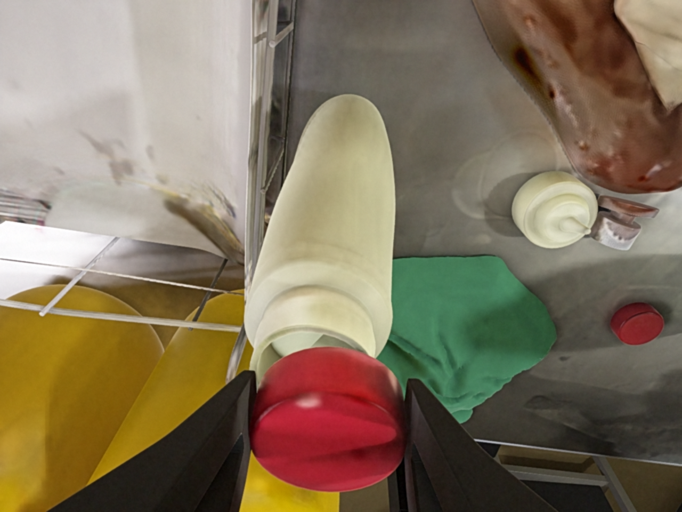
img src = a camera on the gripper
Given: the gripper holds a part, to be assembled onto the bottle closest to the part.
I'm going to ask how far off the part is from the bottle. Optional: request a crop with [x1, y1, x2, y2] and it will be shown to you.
[130, 220, 420, 510]
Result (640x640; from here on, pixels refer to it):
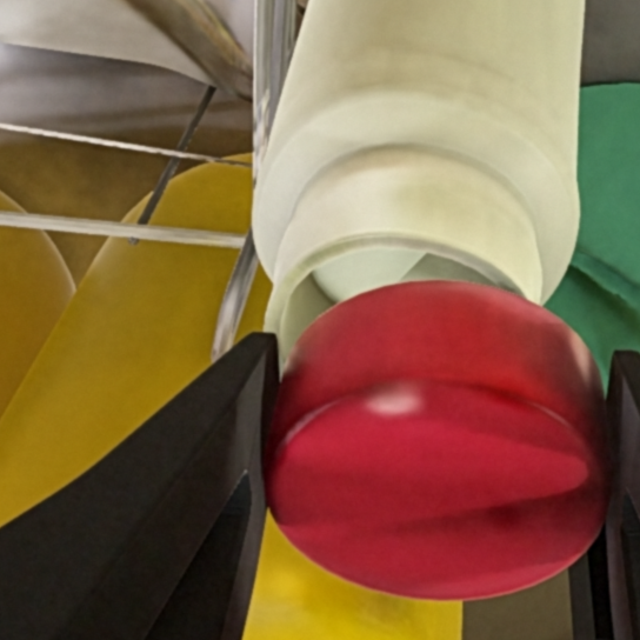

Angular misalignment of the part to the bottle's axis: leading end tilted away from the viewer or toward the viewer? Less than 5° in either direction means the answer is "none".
none

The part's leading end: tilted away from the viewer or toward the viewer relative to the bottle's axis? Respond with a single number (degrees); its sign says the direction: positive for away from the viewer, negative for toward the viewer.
-1
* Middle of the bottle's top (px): (400, 345)
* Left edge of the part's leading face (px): (281, 387)
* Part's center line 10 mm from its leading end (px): (437, 473)
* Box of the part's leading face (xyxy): [282, 278, 603, 503]
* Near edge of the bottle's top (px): (408, 234)
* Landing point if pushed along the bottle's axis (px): (443, 385)
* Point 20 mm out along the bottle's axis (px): (382, 492)
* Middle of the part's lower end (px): (442, 400)

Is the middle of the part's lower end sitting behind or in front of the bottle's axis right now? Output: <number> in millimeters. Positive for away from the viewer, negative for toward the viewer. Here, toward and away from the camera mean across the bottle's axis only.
+6

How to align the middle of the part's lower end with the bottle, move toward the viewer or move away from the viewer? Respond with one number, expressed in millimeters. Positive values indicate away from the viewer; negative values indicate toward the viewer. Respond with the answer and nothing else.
-6
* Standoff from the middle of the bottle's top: 2 mm
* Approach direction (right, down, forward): [0.03, -0.48, 0.88]
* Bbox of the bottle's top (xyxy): [261, 234, 540, 441]
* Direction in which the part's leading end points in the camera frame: [0.03, -0.50, 0.87]
